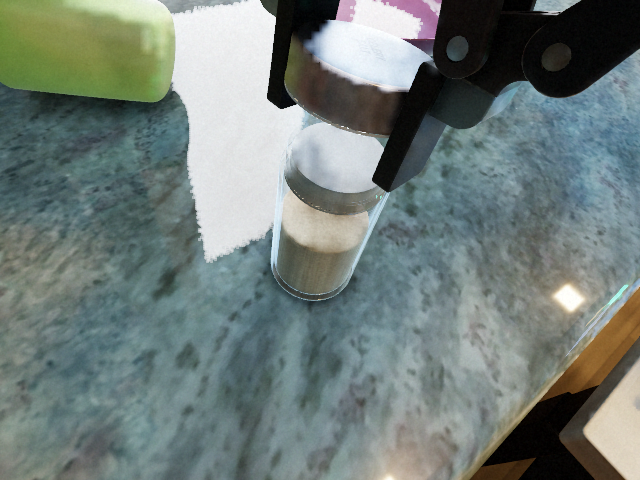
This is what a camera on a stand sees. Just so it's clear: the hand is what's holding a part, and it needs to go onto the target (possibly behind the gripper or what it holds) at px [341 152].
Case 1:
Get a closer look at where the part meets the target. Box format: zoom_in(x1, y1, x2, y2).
zoom_in(220, 30, 470, 280)
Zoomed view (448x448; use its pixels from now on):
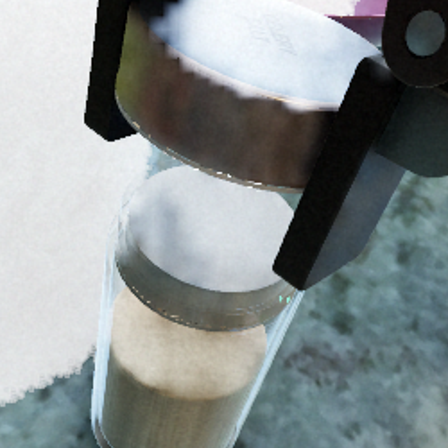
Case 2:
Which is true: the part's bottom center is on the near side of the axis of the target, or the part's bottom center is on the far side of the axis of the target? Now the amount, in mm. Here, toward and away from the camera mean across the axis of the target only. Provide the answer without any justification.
near side, 0.4 mm
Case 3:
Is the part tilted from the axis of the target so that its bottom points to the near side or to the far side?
near side
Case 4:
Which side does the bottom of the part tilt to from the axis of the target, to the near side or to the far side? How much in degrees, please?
near side, 10°
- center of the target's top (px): x=218, y=219
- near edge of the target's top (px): x=198, y=290
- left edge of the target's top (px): x=122, y=193
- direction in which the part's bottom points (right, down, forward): [-0.23, 0.67, 0.71]
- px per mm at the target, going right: 4.9
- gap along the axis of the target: 23.5 mm
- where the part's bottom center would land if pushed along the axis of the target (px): x=217, y=220
